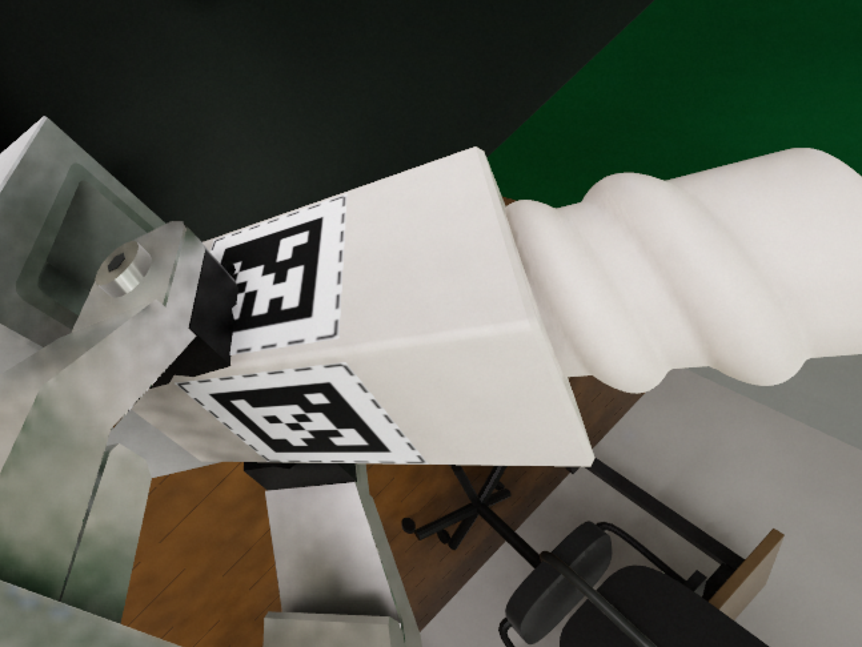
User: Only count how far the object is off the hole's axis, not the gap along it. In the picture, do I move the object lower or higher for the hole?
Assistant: Move it higher in the picture.

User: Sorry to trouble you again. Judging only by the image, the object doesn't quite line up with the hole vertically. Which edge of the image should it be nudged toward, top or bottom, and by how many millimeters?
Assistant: Top, 22.3 mm

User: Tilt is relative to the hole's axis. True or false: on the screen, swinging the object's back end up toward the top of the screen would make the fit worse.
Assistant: False

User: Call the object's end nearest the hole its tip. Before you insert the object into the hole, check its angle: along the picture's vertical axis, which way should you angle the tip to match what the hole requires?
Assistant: Down

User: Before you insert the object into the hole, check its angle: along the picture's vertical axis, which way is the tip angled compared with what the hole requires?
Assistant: Up

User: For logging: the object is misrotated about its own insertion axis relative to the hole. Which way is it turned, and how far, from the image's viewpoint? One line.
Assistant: clockwise 6 degrees

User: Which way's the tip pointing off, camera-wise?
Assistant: Away from the camera.

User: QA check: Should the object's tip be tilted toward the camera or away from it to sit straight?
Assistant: The tip should be tilted 7° toward the camera.
